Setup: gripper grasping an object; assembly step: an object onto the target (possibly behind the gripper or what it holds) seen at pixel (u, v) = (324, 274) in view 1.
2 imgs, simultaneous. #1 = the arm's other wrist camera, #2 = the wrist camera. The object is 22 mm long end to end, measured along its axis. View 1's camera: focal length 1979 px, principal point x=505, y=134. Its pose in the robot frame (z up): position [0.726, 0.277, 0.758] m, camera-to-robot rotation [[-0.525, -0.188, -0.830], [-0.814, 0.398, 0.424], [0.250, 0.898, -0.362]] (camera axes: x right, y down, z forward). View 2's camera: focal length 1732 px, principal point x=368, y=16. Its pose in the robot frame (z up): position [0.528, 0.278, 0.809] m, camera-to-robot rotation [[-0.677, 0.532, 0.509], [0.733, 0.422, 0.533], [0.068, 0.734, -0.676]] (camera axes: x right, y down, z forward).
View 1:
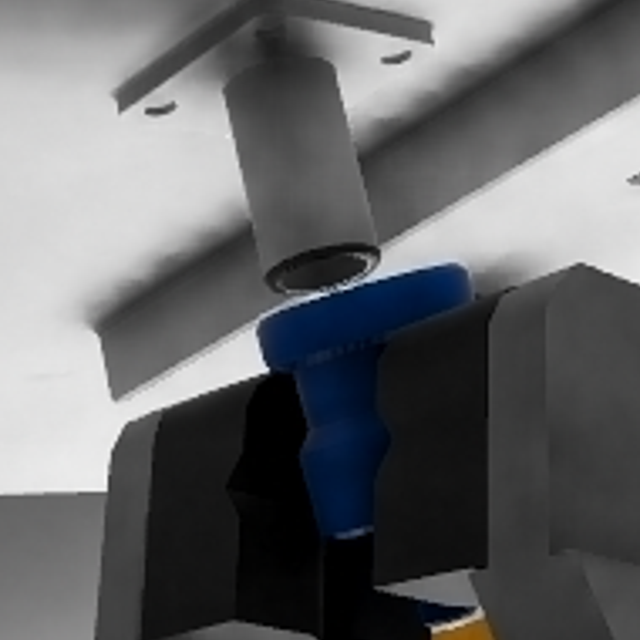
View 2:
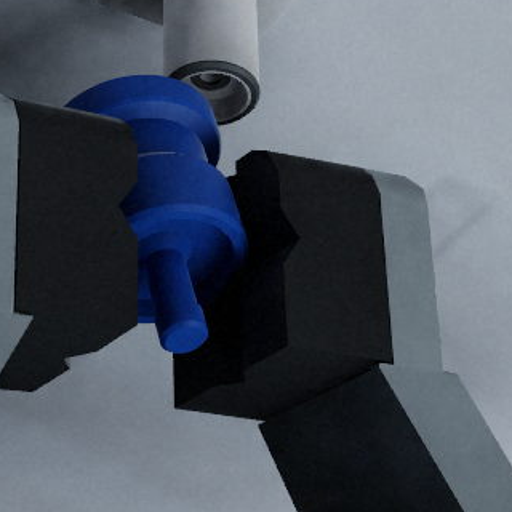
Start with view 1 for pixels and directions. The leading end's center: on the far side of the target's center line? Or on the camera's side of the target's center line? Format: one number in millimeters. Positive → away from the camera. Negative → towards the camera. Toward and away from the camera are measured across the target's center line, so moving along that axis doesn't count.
-6.6

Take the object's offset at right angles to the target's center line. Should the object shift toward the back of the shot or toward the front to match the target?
Toward the back

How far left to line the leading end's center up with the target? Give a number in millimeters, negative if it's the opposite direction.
2.0

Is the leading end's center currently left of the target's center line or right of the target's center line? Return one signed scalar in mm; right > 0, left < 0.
2.0

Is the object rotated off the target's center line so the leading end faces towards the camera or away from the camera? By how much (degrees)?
towards, 14°

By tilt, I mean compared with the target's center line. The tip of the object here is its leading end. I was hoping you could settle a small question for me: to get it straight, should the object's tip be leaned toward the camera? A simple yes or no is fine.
No
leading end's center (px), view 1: x=359, y=293
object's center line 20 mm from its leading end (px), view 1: x=442, y=587
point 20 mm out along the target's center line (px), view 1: x=389, y=552
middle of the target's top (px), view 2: x=211, y=97
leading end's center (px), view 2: x=128, y=136
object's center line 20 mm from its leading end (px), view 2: x=179, y=318
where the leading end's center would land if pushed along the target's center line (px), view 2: x=130, y=99
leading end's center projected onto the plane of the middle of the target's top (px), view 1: x=346, y=237
